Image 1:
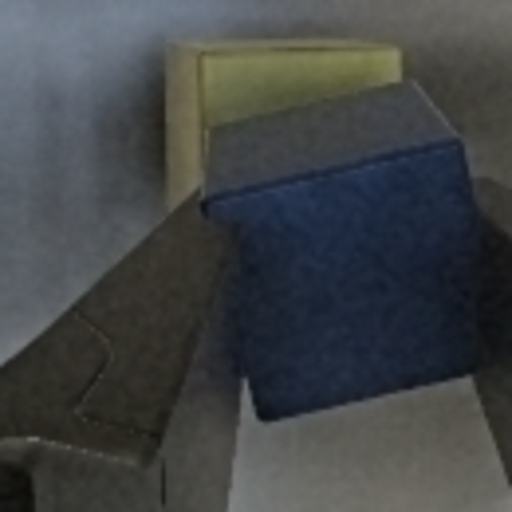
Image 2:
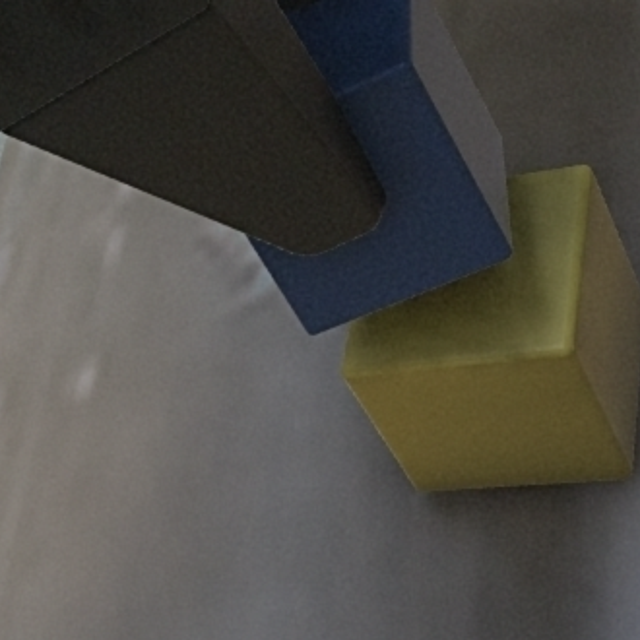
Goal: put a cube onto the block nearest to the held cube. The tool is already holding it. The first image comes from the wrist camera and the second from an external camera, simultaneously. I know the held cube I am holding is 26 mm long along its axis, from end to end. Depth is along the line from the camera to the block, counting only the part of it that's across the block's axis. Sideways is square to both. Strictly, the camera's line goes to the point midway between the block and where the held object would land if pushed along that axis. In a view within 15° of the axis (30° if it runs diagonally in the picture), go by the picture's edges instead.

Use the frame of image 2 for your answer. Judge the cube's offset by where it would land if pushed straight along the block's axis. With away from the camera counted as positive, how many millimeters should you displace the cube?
-0.9 mm
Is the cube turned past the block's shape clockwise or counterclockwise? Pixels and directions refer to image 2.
counterclockwise
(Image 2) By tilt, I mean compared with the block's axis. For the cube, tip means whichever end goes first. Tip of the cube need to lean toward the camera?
No
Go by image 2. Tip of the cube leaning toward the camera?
Yes
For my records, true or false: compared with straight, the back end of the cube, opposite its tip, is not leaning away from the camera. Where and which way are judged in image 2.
False
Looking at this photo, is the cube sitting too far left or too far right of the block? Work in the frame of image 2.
It's sitting too far left.
